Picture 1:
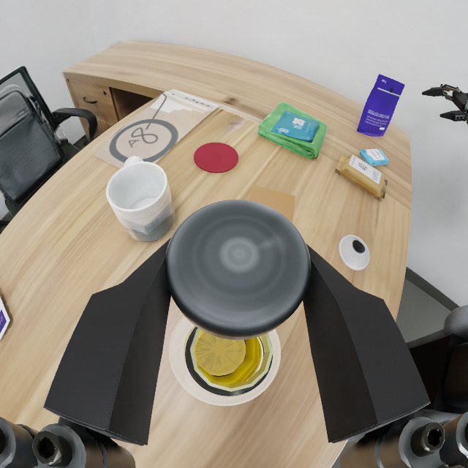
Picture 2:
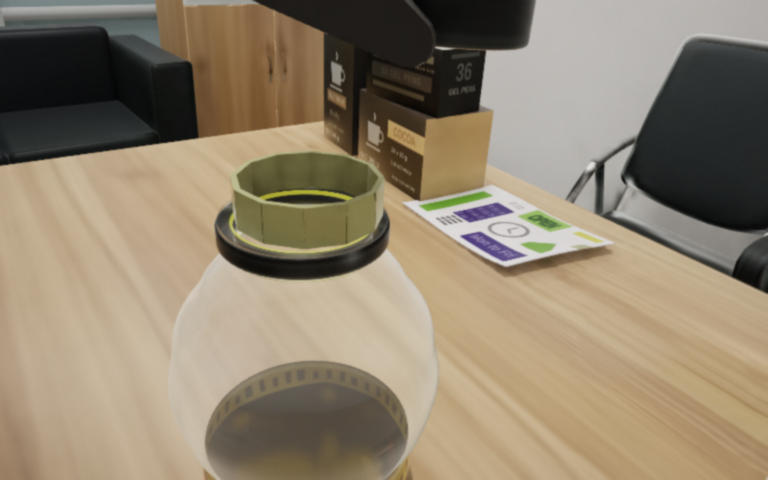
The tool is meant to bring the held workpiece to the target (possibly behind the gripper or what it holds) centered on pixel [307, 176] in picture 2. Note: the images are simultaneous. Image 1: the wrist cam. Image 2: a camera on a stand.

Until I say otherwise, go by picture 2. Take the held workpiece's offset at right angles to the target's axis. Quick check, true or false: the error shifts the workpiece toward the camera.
True
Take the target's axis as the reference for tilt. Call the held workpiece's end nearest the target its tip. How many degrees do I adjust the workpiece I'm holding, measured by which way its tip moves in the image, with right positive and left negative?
4°
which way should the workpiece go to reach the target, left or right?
left
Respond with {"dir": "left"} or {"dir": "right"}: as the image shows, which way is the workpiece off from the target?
{"dir": "right"}
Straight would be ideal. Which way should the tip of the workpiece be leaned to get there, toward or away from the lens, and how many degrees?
Away from the lens, 2°
